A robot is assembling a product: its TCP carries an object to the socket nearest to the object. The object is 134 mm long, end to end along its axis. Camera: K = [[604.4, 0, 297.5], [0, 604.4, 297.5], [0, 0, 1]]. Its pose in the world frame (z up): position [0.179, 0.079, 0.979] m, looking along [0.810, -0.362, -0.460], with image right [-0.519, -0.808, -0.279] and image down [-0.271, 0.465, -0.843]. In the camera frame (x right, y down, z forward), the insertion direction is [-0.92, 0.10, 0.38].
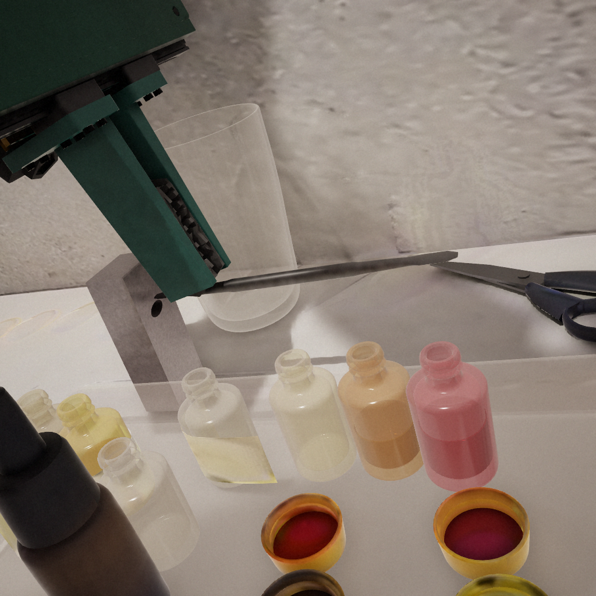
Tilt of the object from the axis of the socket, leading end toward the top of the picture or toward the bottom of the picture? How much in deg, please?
1 deg down

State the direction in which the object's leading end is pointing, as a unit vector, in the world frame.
[0.76, 0.65, -0.02]

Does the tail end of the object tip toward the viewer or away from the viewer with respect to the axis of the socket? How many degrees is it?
1 deg toward

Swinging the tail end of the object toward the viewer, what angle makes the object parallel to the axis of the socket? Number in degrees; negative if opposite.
-1

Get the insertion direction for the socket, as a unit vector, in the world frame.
[0.76, 0.65, 0.00]

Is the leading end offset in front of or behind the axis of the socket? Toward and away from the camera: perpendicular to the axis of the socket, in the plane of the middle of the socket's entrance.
in front

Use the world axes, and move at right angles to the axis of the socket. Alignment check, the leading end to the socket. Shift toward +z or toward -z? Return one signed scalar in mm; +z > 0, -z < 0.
-6.3

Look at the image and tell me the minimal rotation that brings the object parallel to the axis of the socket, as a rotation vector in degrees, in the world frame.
[1, -1, 0]

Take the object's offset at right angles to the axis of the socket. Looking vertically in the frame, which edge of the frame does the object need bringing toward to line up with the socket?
The bottom edge

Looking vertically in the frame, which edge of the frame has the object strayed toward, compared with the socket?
The top edge

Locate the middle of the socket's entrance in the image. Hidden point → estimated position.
(156, 308)

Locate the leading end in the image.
(155, 296)

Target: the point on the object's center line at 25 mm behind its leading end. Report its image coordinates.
(203, 289)

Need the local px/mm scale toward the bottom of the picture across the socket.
2.2

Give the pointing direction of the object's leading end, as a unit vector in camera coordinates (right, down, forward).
[-0.91, 0.11, 0.39]

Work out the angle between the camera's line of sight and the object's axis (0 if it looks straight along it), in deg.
54

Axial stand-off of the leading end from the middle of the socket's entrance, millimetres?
2.4 mm

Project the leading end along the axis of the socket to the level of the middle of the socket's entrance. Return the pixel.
(151, 296)

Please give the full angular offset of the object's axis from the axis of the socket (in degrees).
1
